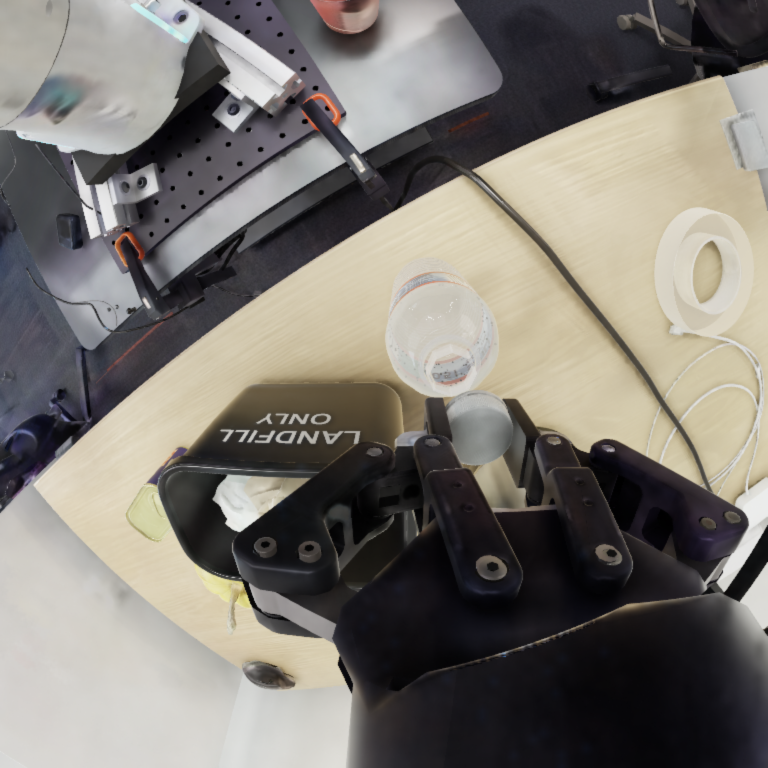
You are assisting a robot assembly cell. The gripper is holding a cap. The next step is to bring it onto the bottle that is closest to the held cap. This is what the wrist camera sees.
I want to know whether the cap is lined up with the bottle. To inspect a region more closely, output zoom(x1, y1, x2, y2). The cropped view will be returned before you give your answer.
zoom(380, 340, 530, 490)
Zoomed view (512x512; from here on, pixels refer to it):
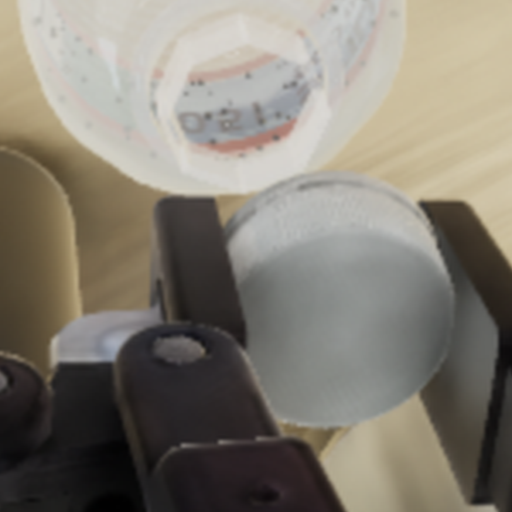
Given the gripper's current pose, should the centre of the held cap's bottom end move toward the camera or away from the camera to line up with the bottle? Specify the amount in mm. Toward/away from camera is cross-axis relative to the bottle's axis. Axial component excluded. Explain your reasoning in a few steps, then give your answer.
Leading end at (322, 278), bottle at (245, 116)
Gap along the axis ≈ 28.1 mm
Pushed straight on, it lands at (290, 175)
Its miss has a component of 69.2 px away from the camera
Scale that way ≈ 6.65 px/mm
Offset = 69.2 / 6.65 = 10.4 mm
Answer: toward, 10.4 mm
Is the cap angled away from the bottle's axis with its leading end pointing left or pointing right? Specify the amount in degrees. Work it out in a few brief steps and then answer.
Leading end at (322, 278)
10 mm back along its center line: (337, 322)
If it were straight, that would be at (336, 323)
The difference has a component of 0.7 px right
At about 8.86 px/mm, that's 0.7 / 8.86 = 0.1 mm
Its rear end leans asin(0.1 / 10) = 1° that way, so its leading end points left
Answer: left, 1°
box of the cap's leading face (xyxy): [203, 169, 439, 378]
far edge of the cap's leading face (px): (348, 373)
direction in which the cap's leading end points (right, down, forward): [0.04, -0.42, 0.91]
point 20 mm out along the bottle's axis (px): (264, 182)
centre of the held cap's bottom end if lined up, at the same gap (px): (272, 213)
